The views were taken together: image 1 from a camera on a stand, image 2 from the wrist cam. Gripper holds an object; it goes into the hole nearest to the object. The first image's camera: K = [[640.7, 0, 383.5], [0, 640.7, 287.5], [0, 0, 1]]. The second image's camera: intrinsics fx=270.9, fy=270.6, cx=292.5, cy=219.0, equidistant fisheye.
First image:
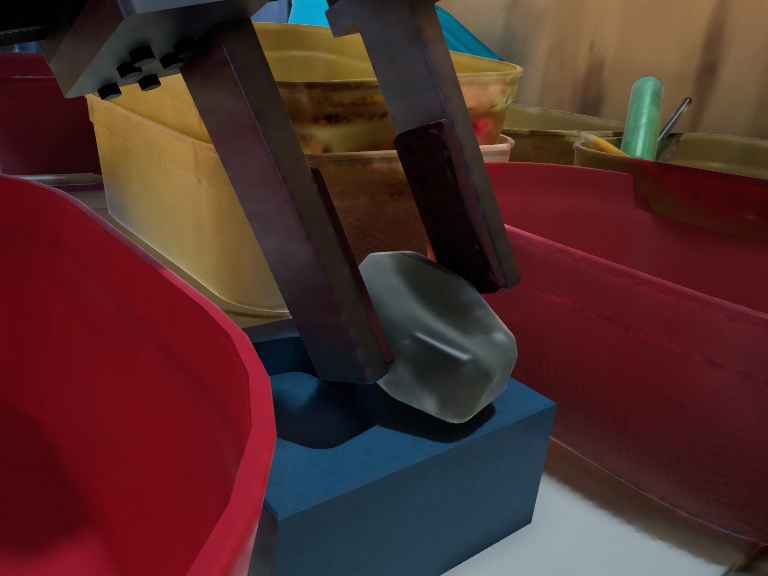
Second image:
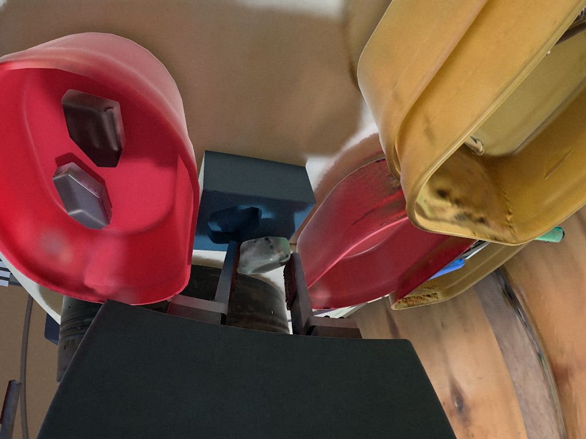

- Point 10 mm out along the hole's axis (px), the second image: (234, 239)
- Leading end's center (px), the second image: (261, 245)
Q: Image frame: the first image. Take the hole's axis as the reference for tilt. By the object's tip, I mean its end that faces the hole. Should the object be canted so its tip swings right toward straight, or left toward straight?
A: Right
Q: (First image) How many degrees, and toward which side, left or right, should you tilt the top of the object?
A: 9 degrees, left
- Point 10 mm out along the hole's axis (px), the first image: (303, 343)
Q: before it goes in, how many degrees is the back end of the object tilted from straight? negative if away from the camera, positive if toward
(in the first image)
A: +8°
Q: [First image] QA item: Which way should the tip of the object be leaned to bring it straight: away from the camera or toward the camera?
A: The tip should be leaned 8° toward the camera.
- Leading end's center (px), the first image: (414, 359)
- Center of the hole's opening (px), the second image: (233, 226)
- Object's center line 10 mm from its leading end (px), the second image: (262, 258)
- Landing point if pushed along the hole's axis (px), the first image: (411, 382)
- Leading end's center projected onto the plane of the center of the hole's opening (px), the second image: (260, 238)
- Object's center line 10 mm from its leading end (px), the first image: (427, 322)
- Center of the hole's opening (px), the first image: (301, 384)
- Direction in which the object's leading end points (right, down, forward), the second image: [-0.13, -0.91, 0.39]
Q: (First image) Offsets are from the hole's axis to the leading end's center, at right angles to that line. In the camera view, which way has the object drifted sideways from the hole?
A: To the right
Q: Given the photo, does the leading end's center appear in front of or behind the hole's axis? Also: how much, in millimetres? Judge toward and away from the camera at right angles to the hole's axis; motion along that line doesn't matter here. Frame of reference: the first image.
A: Behind, 5.1 mm
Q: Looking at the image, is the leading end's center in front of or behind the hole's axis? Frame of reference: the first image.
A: Behind
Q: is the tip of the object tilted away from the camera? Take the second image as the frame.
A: no
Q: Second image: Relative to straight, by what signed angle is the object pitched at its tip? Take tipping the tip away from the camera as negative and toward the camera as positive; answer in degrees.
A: +12°
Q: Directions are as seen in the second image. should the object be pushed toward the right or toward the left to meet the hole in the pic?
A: toward the left
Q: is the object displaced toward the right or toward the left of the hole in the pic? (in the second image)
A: toward the right
